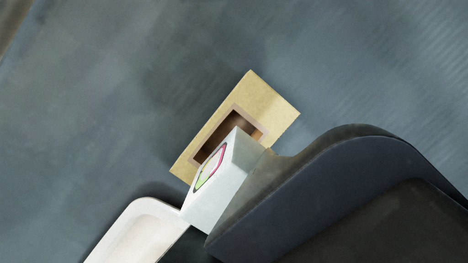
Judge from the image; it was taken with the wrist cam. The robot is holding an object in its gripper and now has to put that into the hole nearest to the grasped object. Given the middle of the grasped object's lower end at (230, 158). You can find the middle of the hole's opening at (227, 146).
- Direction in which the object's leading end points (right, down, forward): [0.07, -0.40, 0.91]
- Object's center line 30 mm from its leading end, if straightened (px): (231, 183)
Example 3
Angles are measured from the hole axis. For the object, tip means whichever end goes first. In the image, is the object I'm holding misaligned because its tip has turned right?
Yes
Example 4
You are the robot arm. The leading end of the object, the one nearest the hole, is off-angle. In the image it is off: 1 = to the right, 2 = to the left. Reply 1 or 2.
1
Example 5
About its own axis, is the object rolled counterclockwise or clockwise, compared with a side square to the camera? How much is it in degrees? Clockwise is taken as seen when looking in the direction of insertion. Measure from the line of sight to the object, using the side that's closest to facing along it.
Clockwise, 30°
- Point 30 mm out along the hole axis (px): (227, 165)
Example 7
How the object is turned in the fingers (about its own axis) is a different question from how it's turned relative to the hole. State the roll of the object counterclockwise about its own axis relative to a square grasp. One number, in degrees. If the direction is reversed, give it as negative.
0
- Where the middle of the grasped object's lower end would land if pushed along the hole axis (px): (230, 153)
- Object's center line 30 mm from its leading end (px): (224, 193)
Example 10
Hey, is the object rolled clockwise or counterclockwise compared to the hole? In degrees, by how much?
Counterclockwise, 1°
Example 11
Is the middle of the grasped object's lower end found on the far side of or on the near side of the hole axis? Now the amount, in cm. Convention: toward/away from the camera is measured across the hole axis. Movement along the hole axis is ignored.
Far side, 0.46 cm
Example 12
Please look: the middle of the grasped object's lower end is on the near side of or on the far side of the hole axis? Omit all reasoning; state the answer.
Far side
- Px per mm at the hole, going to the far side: 1.5
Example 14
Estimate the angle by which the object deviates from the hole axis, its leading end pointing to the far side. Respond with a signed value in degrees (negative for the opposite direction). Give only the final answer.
-11
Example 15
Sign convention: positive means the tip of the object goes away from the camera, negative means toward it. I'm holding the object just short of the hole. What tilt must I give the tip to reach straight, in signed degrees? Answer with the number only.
11
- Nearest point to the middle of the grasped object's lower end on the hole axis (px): (227, 150)
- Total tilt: 12°
